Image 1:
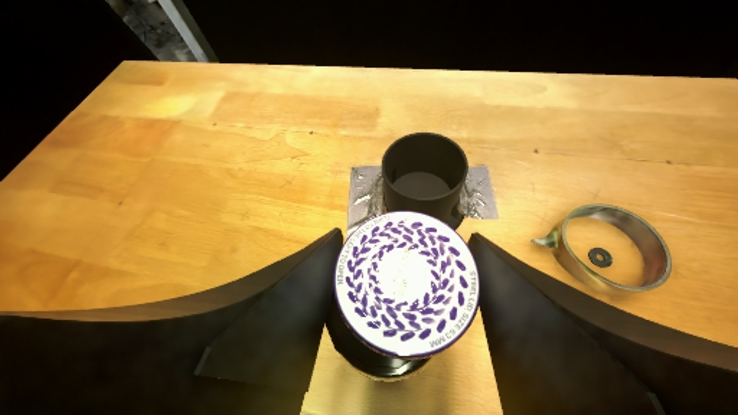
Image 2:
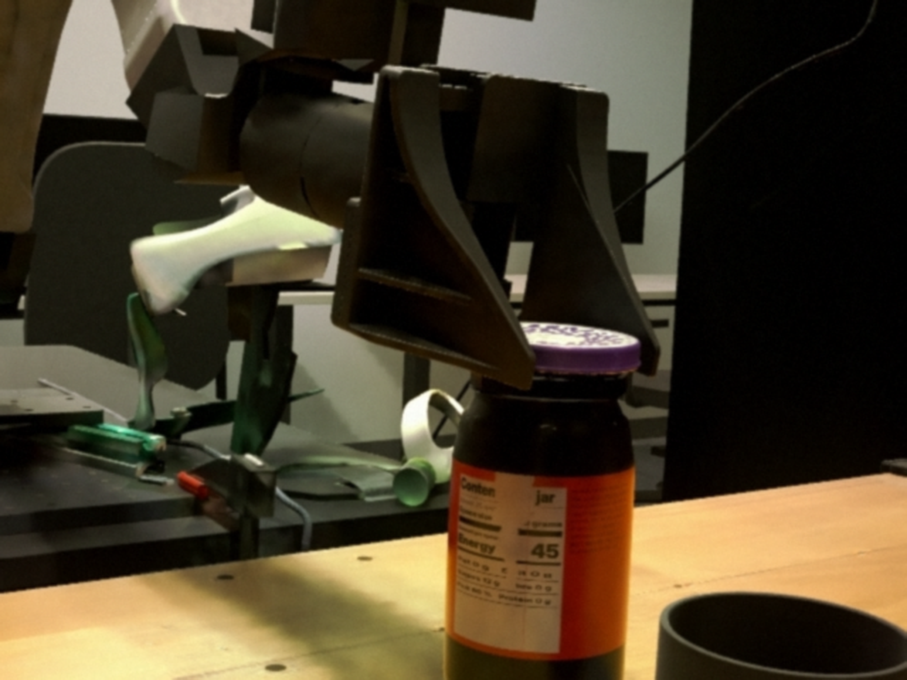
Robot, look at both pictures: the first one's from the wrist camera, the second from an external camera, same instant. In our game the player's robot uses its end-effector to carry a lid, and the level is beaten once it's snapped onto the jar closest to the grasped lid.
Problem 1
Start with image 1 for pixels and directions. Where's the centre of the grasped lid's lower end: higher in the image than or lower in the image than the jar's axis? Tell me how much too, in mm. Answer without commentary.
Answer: Higher, 9.2 mm
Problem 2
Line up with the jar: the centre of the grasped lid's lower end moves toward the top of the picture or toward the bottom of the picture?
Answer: Down
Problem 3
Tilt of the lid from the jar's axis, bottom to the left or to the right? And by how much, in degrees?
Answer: 0 deg
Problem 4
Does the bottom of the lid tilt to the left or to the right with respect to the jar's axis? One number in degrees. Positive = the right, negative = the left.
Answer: 0
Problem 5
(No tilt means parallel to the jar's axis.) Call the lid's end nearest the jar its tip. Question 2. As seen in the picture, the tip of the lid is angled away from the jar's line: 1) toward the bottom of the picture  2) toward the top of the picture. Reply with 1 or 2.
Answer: 1
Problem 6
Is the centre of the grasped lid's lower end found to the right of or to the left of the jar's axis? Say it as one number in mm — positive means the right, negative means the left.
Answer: 10.6
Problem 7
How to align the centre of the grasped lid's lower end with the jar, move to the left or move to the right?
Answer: Left
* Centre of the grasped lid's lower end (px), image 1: x=404, y=278
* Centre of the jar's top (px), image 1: x=383, y=301
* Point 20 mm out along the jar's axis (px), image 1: x=380, y=294
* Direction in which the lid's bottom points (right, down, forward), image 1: [0.10, 0.50, 0.86]
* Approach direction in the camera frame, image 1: [0.10, 0.47, 0.88]
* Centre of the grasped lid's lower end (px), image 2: x=551, y=358
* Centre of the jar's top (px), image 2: x=549, y=369
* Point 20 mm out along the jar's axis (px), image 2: x=551, y=318
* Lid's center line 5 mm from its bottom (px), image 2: x=552, y=345
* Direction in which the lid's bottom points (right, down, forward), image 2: [-0.06, 0.99, 0.14]
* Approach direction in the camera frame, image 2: [-0.04, 0.99, 0.11]
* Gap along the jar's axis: 6.0 mm
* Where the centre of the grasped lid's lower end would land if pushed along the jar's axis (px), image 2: x=550, y=374
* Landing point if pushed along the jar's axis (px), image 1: x=403, y=281
